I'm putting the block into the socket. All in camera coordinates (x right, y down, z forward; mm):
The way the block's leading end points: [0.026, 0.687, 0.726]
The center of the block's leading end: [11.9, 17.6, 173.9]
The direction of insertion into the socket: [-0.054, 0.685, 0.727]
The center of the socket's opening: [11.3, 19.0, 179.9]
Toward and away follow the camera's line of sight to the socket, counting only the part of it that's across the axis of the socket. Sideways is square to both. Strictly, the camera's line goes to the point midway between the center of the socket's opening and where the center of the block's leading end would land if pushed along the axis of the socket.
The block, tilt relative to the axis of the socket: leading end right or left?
right
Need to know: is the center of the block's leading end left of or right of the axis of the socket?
right
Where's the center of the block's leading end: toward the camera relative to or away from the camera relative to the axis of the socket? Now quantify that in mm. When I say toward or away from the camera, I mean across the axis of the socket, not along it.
toward, 3.0 mm
